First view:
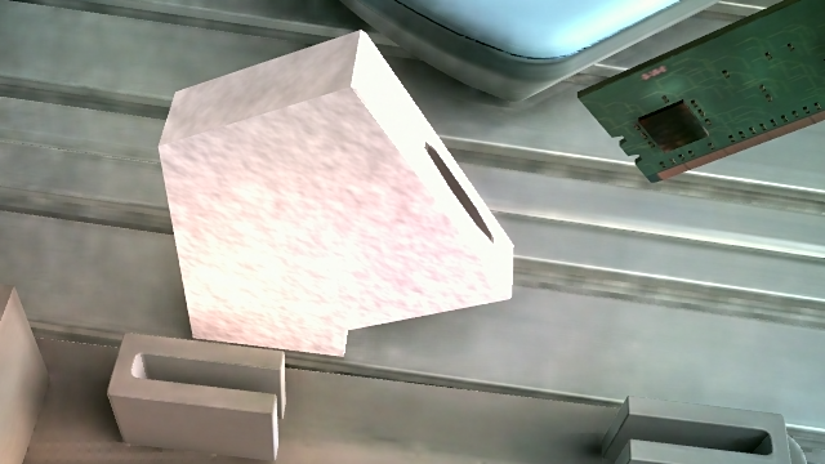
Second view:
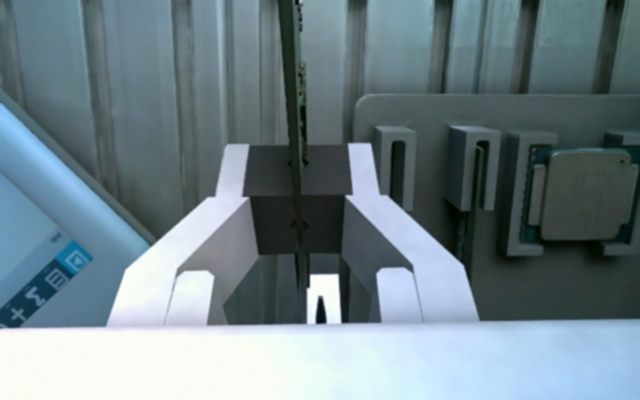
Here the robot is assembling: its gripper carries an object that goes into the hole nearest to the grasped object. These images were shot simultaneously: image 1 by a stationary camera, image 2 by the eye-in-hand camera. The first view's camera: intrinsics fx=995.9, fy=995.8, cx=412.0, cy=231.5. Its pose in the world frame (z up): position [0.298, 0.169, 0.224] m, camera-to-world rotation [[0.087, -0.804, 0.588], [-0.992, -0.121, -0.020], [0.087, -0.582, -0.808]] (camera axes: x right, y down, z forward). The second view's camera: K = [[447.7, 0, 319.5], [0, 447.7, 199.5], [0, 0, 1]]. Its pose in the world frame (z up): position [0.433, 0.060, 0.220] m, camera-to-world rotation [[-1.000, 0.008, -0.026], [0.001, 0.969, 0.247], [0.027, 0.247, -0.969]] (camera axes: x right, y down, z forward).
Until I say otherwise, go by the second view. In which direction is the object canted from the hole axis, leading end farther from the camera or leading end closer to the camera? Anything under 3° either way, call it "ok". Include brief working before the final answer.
If it were straight, the object would be seen about 33° from end-on
It's seen about 22° from end-on
Its tail end leans 33 - 22 = 11° closer to the camera, so its leading end points farther from the camera
Answer: farther
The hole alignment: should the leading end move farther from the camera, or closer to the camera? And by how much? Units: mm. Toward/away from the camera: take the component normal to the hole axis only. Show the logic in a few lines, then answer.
The second view: leading end at (305, 284), hole at (321, 333)
The first view: leading end at (616, 140), hole at (461, 195)
Let g be the gap along the axis, d the offset away from the second view's camera, and s the offset to the right in the second view
s ≈ -6.1 mm
In the second view it looks 16.1 mm out along the axis: 0.45 g + 0.89 d + 0.03 s = 16.1
In the first view it looks 32.7 mm out along the axis: 0.93 g + 0.26 d - 0.25 s = 32.7
Solving: g = 33.1 mm, d = 1.6 mm
Answer: 1.6 mm closer
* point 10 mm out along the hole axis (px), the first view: (505, 184)
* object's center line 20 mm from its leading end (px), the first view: (710, 102)
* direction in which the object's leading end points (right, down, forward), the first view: [-0.79, 0.31, 0.53]
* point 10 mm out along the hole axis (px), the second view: (321, 321)
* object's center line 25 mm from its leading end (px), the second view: (303, 252)
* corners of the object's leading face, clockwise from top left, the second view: (303, 244), (307, 244), (307, 328), (303, 328)
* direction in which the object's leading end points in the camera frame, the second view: [-0.01, 0.54, 0.84]
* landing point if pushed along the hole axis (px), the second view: (306, 330)
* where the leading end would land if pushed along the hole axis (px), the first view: (466, 177)
